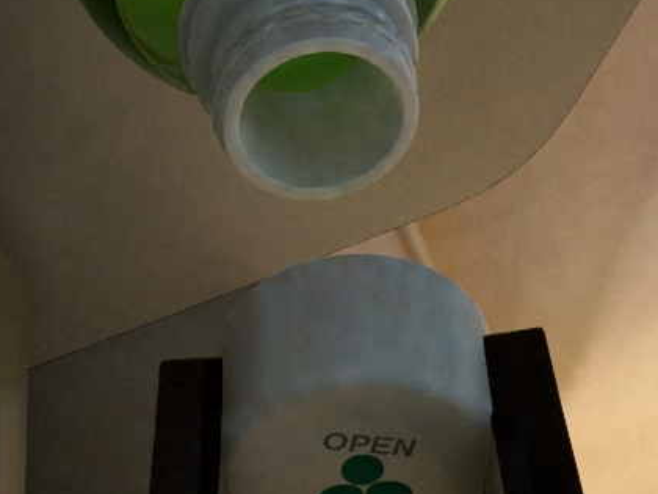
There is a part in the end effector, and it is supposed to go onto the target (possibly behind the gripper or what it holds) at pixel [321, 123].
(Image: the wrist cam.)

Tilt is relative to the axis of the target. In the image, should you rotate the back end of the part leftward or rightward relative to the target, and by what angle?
Rightward, 6.8°
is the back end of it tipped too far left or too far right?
left
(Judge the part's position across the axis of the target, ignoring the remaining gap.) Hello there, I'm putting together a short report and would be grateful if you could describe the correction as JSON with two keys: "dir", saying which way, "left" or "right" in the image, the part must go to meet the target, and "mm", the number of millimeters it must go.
{"dir": "right", "mm": 3}
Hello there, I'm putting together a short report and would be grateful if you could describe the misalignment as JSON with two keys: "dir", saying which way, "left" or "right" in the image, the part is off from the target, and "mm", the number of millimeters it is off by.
{"dir": "left", "mm": 3}
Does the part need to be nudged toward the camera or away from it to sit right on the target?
Toward it
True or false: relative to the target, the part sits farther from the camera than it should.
True
